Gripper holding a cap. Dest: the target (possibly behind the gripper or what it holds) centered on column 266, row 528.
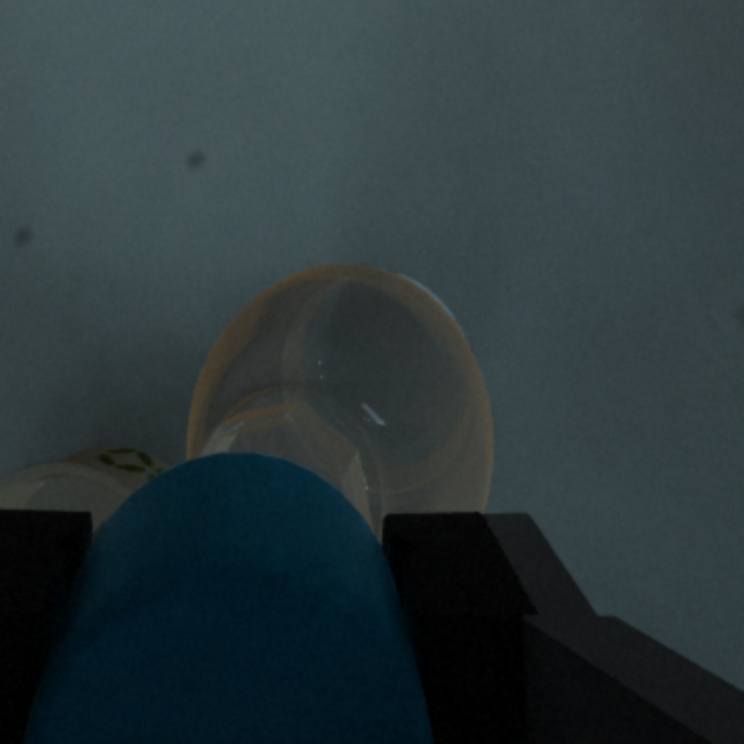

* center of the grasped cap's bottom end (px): (234, 622)
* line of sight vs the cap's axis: 36.8 degrees
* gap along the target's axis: 26.4 mm
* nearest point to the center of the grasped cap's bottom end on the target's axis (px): (204, 614)
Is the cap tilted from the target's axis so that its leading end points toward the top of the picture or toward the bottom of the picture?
up
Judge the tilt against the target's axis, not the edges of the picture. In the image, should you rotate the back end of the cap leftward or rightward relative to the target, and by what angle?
Leftward, 13.2°
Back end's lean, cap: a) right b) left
a
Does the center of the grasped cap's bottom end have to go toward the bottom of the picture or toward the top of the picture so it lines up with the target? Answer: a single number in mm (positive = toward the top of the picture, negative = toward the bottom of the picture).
+0.4
